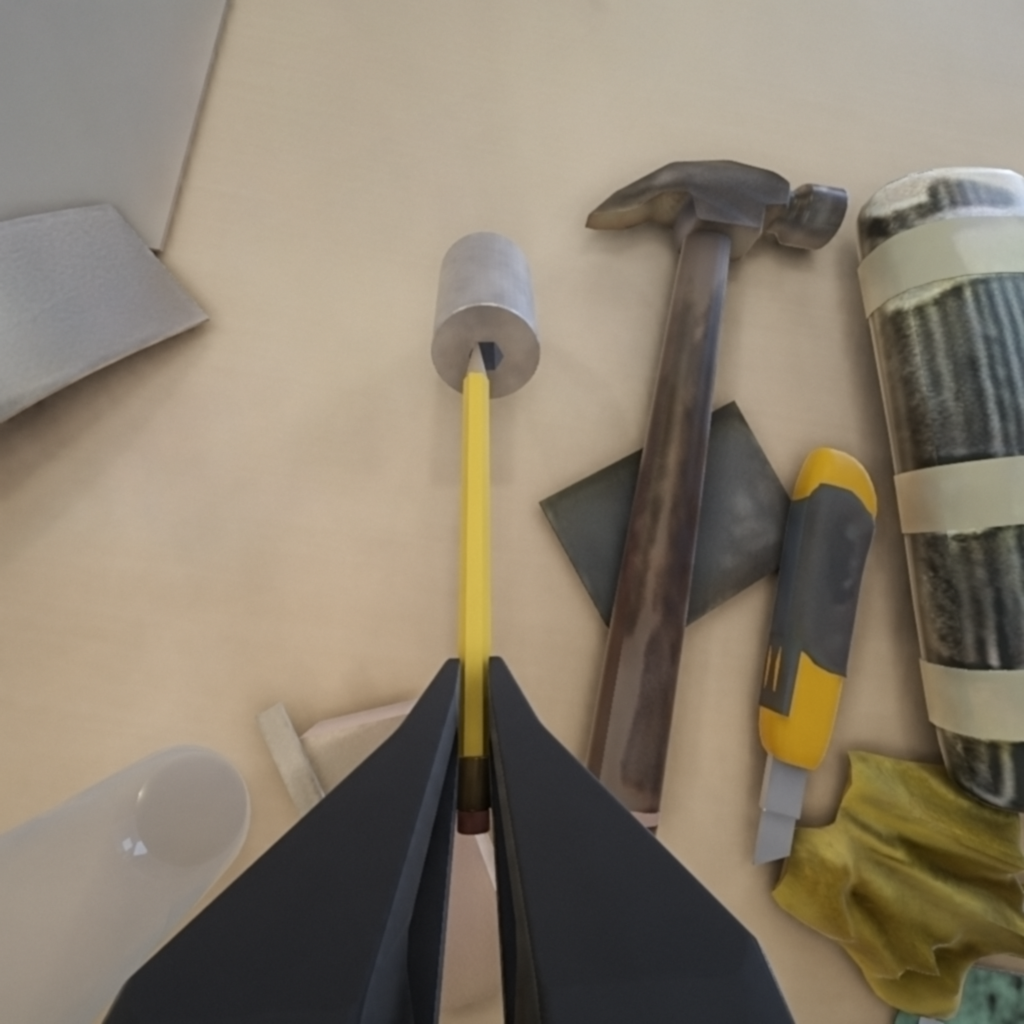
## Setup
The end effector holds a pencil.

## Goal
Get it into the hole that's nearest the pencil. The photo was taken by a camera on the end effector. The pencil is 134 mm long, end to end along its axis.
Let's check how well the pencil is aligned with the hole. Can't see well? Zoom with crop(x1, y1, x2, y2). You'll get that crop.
crop(390, 270, 550, 430)
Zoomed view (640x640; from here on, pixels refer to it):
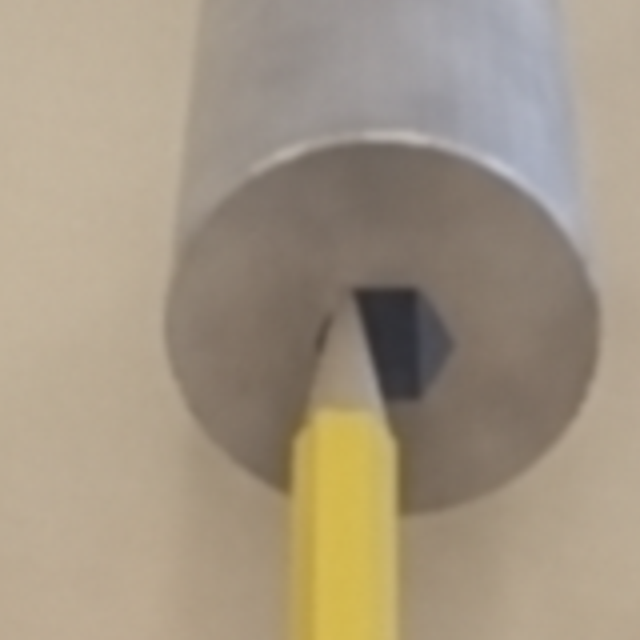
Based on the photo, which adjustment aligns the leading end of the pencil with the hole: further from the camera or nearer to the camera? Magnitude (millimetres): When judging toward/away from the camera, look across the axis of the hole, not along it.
Further, 7.0 mm
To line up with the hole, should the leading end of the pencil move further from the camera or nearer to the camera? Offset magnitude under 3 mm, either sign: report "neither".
Further
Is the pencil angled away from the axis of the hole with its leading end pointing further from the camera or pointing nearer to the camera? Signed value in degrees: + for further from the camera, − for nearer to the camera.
-13
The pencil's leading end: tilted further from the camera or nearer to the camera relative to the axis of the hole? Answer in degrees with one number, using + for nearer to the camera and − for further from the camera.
13
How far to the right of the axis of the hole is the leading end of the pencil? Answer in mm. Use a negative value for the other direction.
-3.3
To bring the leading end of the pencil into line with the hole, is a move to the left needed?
No
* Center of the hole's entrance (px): (384, 345)
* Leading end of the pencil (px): (345, 285)
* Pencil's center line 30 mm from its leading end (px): (343, 587)
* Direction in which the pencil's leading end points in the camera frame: [-0.03, -0.91, 0.41]
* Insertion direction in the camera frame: [-0.04, -0.80, 0.60]
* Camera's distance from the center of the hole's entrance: 16.6 cm
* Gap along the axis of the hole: 2.2 mm
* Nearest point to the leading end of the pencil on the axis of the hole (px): (384, 360)
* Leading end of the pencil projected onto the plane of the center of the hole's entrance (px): (346, 270)
